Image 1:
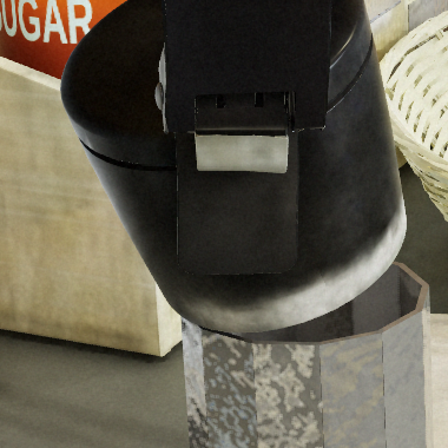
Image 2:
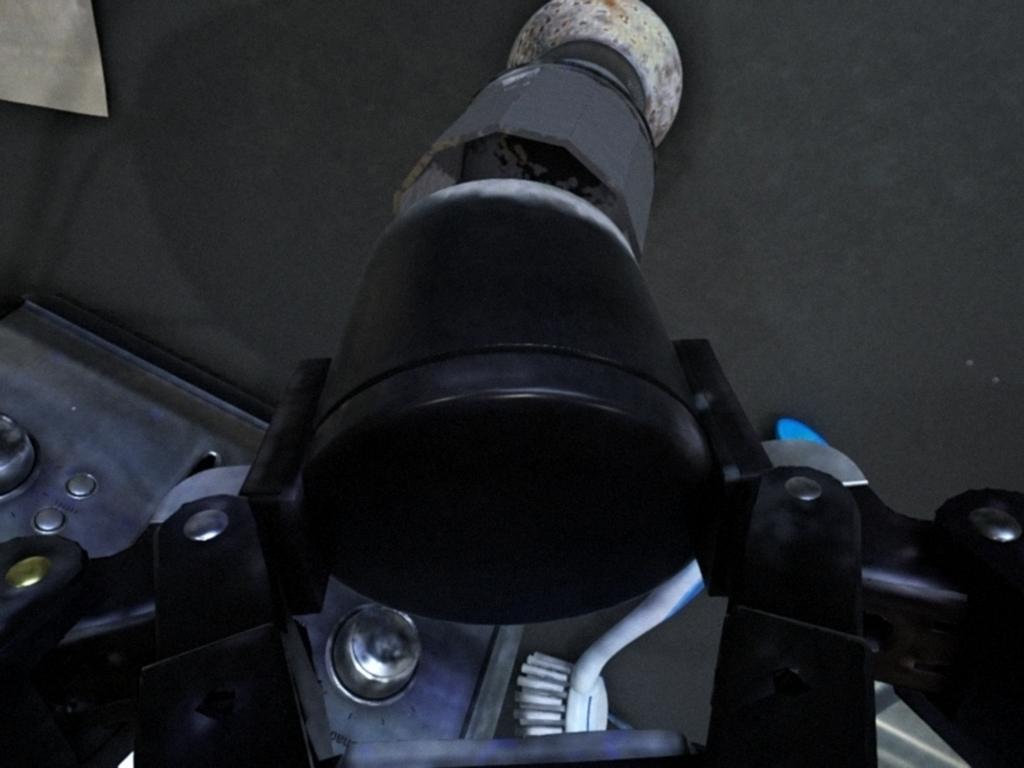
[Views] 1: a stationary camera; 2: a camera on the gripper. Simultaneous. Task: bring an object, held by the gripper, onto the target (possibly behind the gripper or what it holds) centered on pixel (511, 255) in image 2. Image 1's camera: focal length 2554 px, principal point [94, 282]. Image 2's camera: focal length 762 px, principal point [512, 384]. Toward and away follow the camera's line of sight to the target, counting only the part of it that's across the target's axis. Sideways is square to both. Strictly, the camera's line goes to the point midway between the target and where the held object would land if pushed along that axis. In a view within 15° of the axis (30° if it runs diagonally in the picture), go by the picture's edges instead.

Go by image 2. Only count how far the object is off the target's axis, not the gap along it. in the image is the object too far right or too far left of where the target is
too far right

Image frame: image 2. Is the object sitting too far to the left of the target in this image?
No

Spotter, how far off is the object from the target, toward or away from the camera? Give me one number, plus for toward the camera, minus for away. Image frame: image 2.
-3.4 mm

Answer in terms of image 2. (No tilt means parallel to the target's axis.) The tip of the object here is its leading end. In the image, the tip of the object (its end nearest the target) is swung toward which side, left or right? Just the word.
left

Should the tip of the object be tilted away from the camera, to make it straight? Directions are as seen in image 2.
Yes

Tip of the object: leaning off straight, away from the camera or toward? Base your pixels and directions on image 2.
Toward

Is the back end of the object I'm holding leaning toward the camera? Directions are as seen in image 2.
No.
